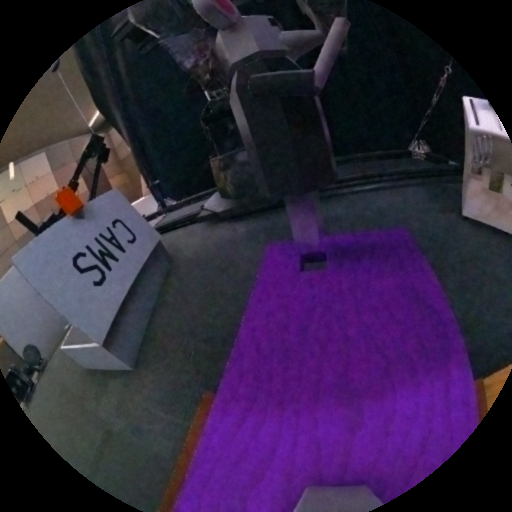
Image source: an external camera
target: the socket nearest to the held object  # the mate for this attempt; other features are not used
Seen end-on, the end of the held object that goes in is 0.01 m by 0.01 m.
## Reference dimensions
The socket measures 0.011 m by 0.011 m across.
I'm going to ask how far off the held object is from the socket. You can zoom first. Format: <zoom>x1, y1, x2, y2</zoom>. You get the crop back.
<zoom>220, 130, 410, 320</zoom>
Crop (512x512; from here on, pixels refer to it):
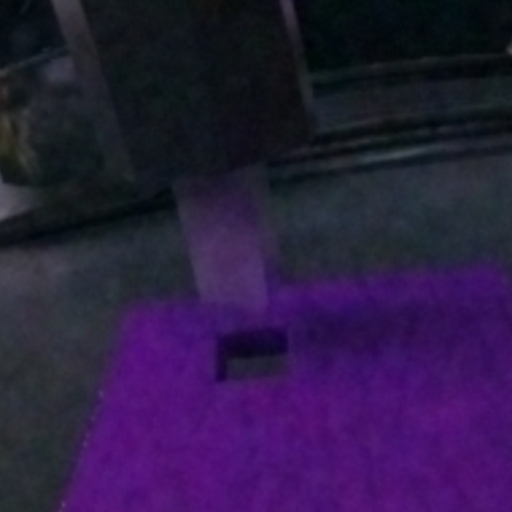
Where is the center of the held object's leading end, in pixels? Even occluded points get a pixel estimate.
[247, 308]
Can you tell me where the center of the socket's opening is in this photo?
[254, 351]
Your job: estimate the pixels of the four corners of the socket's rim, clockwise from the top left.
[220, 333], [288, 325], [292, 372], [215, 379]
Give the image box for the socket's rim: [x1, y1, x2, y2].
[215, 325, 292, 379]
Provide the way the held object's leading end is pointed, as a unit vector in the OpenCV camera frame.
[0.29, 0.82, 0.49]
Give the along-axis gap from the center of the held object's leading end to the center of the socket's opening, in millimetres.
9.2 mm
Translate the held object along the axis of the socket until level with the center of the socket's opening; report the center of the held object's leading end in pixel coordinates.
[256, 357]
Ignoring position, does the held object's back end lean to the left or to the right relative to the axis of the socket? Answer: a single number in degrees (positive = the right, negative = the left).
+1
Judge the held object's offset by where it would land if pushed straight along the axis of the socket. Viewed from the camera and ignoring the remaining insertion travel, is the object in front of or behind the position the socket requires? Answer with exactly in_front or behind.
in_front
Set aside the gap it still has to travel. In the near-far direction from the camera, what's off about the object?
It's too near the camera.
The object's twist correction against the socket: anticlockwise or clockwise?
The twist correction is anticlockwise.
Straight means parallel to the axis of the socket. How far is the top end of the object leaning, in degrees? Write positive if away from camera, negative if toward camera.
+4°
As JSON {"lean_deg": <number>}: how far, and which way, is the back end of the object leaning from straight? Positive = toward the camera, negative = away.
{"lean_deg": -4}
